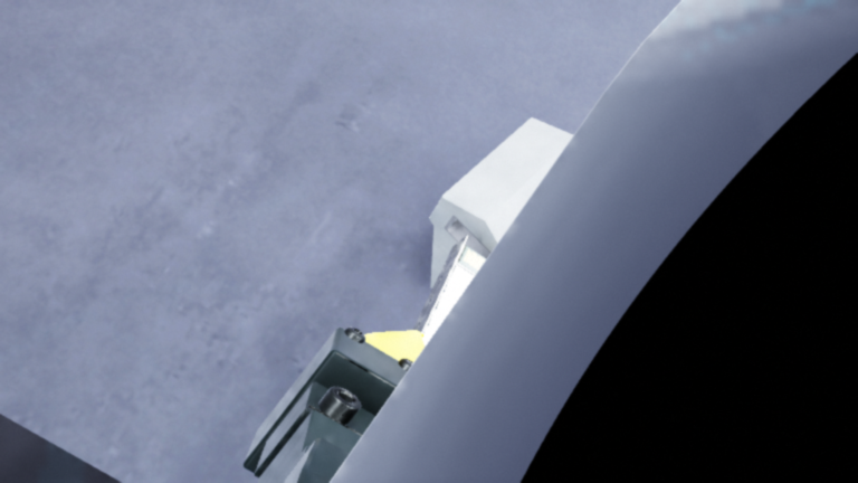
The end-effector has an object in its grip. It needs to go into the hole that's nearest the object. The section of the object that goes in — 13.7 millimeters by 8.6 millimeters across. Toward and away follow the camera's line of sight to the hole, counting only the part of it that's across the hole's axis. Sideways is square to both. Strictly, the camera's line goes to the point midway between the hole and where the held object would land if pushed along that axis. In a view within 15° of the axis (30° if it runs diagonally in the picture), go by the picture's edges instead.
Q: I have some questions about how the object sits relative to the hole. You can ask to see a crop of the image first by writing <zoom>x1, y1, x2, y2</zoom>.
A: <zoom>380, 150, 560, 330</zoom>
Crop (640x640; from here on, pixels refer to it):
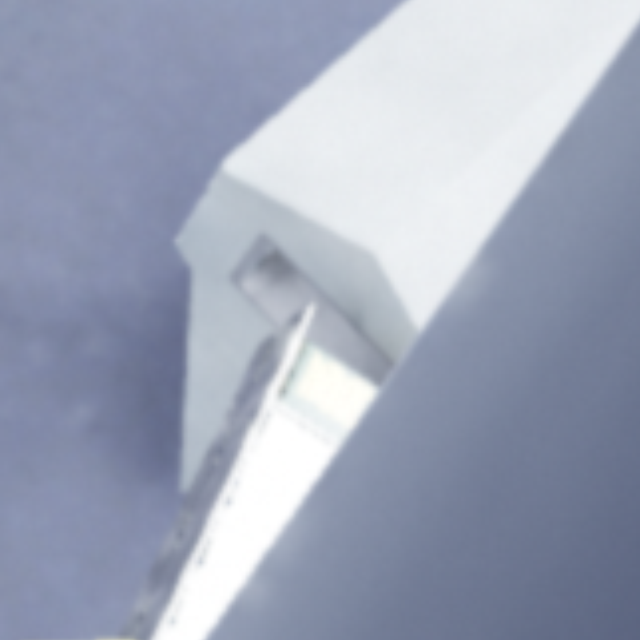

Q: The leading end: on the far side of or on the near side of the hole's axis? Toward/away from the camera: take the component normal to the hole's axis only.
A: Near side

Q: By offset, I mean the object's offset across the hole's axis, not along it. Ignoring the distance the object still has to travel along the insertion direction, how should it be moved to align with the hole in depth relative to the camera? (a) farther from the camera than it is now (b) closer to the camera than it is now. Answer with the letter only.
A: a

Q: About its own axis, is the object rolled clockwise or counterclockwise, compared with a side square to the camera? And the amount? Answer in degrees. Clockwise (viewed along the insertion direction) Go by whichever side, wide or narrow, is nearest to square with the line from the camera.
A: 17 degrees clockwise

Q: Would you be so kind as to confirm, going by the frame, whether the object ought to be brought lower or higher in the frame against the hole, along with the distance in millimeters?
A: Higher, 4.4 mm

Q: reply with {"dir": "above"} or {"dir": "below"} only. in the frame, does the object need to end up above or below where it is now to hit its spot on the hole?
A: {"dir": "above"}

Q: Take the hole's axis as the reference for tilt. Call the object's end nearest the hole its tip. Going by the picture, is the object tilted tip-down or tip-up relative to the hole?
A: tip-up

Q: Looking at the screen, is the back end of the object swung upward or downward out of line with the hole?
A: downward

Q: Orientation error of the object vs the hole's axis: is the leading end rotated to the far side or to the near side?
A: Far side

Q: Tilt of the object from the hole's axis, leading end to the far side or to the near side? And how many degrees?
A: 10 degrees to the far side
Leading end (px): (356, 361)
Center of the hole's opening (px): (315, 326)
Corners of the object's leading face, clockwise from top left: (262, 334), (311, 293), (454, 388), (399, 426)
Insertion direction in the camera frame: [0.68, -0.62, 0.40]
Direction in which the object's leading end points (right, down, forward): [0.38, -0.75, 0.55]
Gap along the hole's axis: 3.3 mm
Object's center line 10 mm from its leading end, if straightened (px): (273, 441)
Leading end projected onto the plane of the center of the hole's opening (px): (383, 335)
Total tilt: 20 degrees
